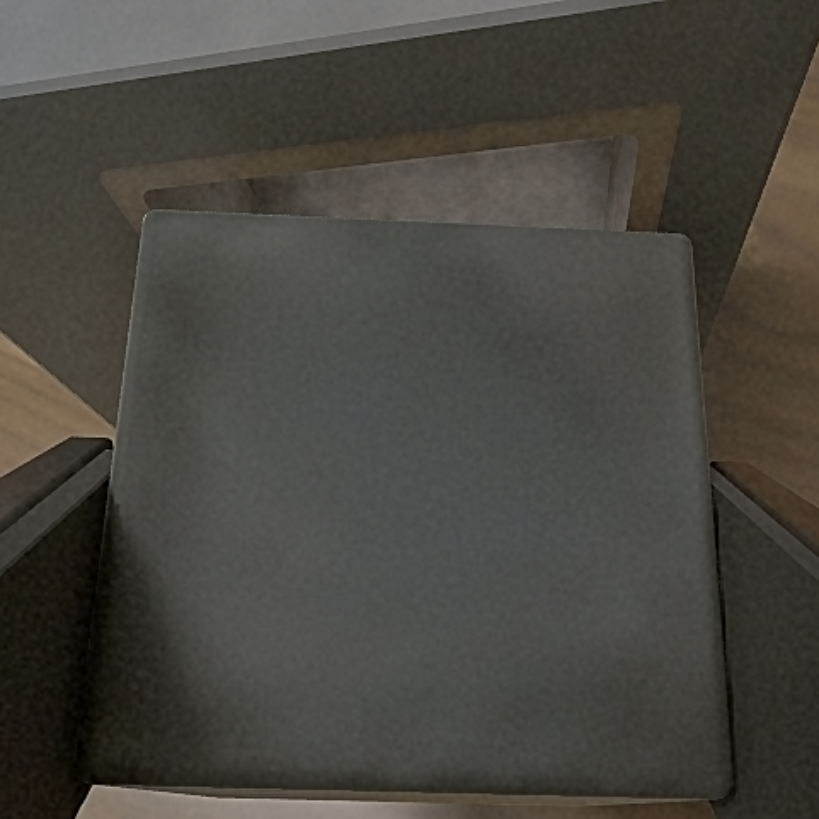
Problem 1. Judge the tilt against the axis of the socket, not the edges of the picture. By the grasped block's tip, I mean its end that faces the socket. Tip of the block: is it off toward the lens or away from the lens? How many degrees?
Away from the lens, 3°
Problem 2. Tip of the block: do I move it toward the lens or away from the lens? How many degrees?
Toward the lens, 3°
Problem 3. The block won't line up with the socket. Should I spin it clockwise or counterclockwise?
Spin it 12° counterclockwise.
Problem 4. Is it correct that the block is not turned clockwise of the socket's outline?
No
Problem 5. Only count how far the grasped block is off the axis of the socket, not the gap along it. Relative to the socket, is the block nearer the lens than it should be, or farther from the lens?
Nearer
